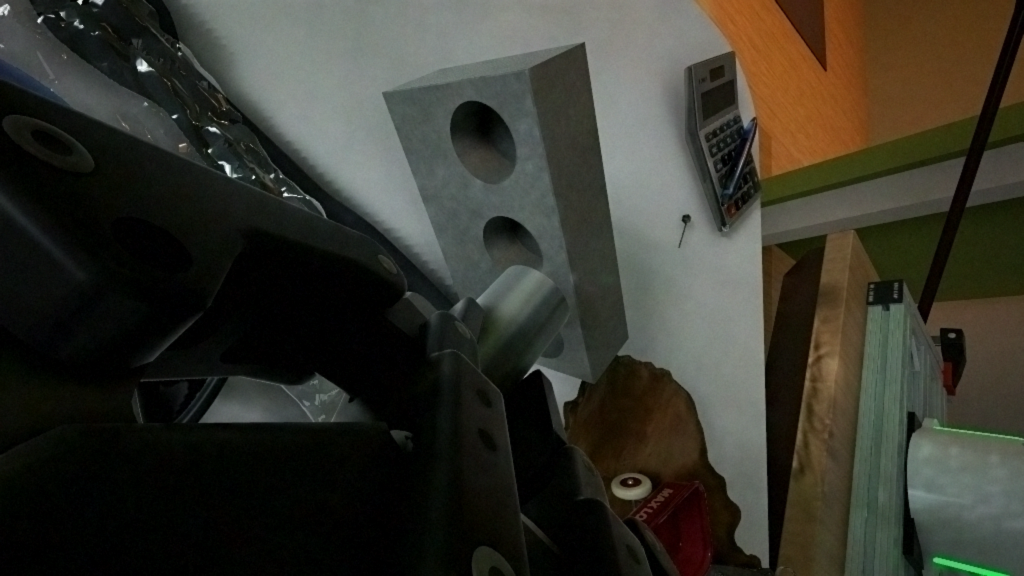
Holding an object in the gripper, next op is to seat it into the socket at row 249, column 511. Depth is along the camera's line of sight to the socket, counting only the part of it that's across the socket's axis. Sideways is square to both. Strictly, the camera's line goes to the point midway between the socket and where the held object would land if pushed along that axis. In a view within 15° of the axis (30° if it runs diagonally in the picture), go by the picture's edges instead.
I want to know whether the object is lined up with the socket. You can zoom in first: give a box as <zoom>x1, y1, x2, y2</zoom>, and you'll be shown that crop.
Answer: <zoom>410, 120, 730, 440</zoom>
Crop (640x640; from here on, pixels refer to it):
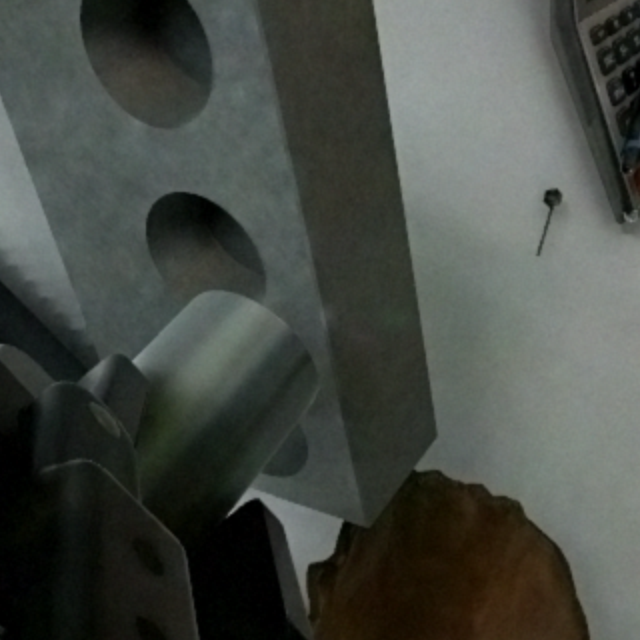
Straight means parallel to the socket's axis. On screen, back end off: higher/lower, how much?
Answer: Lower, 4°
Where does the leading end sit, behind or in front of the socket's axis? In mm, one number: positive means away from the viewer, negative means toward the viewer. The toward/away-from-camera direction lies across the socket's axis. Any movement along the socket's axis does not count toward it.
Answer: -15.3
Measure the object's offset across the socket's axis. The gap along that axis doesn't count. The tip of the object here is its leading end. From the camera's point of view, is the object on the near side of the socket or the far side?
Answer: The near side.
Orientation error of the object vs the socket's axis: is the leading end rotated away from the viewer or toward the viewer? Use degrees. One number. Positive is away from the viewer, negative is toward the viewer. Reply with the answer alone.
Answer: -5
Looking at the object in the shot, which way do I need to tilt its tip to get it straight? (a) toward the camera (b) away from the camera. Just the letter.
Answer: b
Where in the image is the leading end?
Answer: [252, 350]
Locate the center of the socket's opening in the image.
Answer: [203, 259]
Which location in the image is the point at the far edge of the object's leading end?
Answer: [221, 373]
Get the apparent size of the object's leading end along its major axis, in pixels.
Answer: 157
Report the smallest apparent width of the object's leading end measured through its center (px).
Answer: 82
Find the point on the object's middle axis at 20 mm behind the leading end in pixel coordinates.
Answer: [183, 431]
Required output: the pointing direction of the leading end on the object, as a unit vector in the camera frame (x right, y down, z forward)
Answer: [0.58, -0.64, 0.50]
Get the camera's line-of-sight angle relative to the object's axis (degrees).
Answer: 58
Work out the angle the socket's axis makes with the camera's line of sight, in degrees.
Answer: 51
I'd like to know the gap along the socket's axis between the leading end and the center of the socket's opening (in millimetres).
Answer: 17.6
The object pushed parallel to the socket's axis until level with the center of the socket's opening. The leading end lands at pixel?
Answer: [308, 295]
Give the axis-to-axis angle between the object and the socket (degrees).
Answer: 7
